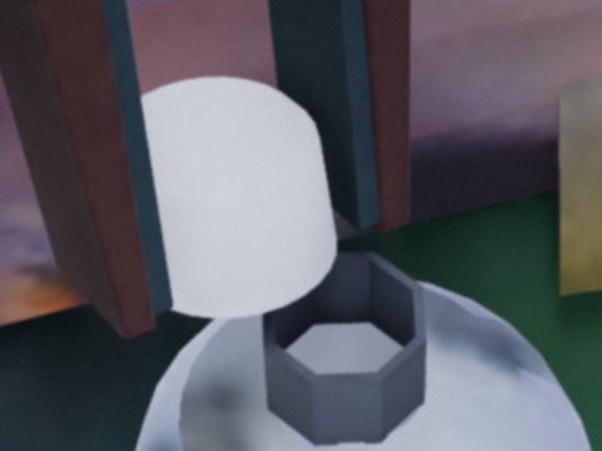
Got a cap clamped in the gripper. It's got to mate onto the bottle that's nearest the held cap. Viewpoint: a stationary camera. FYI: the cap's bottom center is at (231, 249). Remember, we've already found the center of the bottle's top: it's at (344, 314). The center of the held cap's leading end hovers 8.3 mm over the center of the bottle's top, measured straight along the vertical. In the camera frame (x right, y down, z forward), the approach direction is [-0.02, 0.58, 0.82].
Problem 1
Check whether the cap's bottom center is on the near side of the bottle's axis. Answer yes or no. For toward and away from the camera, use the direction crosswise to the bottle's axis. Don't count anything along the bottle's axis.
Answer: no

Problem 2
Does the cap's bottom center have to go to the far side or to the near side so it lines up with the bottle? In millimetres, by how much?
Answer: 5.6 mm to the near side

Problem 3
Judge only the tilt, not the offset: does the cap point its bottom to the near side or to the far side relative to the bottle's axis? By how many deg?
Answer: 12 degrees to the near side

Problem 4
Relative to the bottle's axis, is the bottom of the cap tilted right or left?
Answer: right

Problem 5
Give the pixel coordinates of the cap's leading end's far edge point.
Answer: (230, 184)

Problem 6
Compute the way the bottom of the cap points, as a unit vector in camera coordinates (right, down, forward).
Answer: [0.03, 0.73, 0.68]

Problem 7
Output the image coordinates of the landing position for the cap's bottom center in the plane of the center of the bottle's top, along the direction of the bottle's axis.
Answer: (234, 287)

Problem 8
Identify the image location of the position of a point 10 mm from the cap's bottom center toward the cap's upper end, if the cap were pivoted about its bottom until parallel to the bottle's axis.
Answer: (227, 200)
